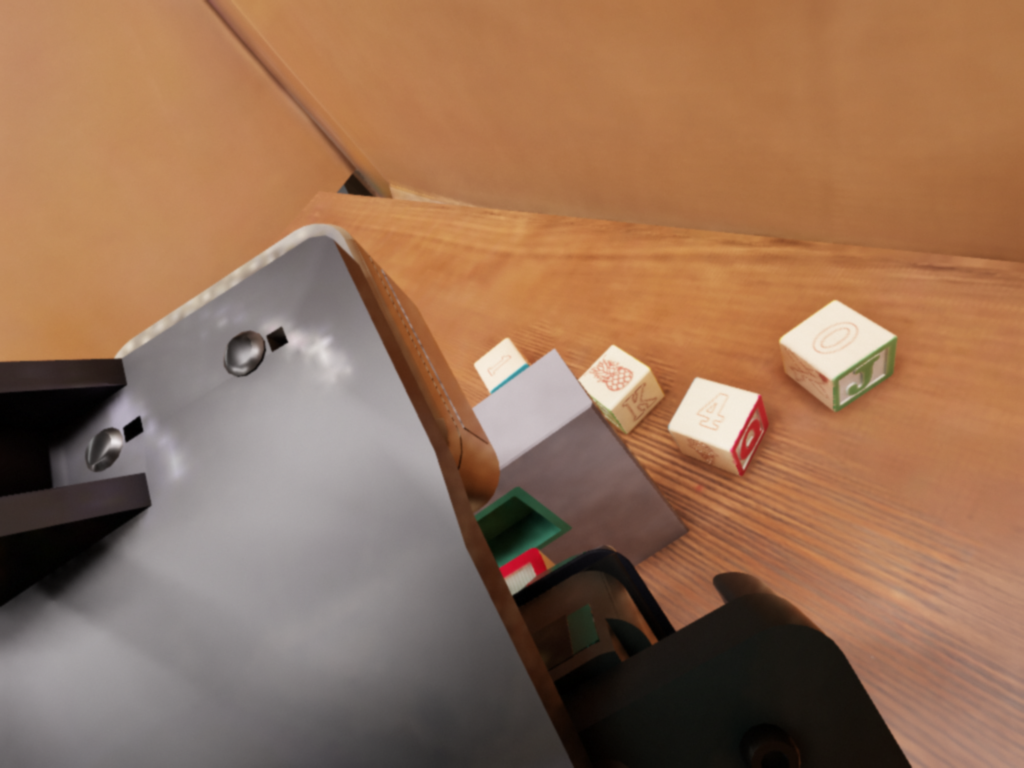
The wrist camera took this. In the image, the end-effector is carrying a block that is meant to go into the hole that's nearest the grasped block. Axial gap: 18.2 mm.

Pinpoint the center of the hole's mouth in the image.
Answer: (499, 541)

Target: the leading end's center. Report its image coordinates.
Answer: (516, 585)

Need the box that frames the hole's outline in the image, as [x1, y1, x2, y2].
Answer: [428, 495, 561, 580]

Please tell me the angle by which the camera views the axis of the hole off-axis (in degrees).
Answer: 61°

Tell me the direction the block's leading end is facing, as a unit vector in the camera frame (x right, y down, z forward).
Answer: [-0.32, -0.59, 0.74]

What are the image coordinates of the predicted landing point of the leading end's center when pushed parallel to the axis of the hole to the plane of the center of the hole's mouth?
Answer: (498, 537)

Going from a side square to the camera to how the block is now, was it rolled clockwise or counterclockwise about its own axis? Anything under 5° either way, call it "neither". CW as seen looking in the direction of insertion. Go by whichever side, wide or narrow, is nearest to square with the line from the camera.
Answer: Counterclockwise

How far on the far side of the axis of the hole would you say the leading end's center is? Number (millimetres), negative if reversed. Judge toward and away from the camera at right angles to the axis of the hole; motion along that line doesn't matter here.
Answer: -2.7

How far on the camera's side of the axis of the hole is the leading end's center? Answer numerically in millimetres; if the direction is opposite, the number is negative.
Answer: 2.7

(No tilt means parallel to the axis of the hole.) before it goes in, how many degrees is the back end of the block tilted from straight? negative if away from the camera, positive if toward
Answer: +3°

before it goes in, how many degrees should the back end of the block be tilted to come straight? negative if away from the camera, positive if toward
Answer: -3°

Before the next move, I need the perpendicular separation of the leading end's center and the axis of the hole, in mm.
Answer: 2.7 mm
